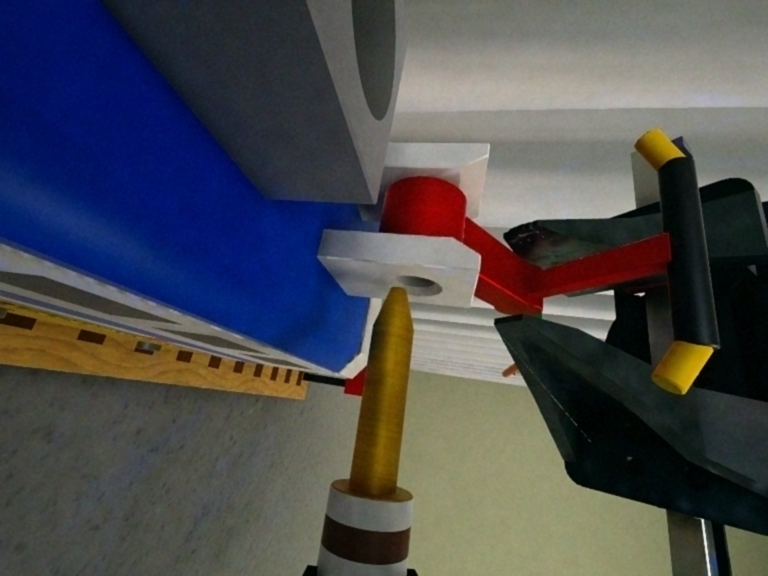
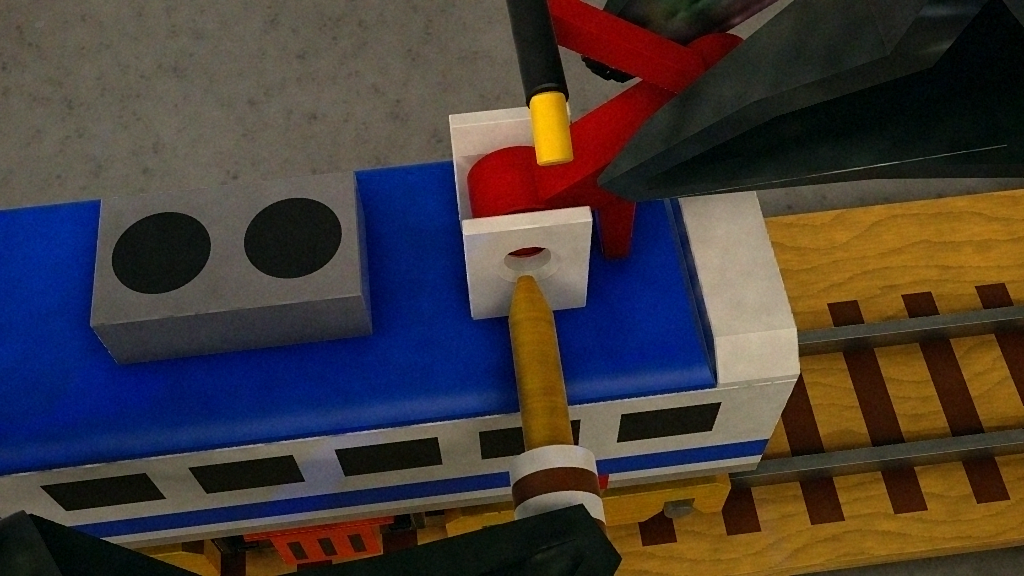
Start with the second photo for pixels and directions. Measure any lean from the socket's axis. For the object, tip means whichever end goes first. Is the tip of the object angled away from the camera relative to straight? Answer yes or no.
yes
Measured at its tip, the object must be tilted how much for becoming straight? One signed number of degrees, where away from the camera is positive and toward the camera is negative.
-3°
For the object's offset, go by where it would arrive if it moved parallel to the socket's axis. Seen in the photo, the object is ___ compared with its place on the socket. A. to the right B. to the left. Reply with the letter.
B
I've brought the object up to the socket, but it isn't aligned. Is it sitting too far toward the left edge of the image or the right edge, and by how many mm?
The left edge, 1.0 mm
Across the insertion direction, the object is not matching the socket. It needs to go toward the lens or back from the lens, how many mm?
Toward the lens, 2.9 mm.
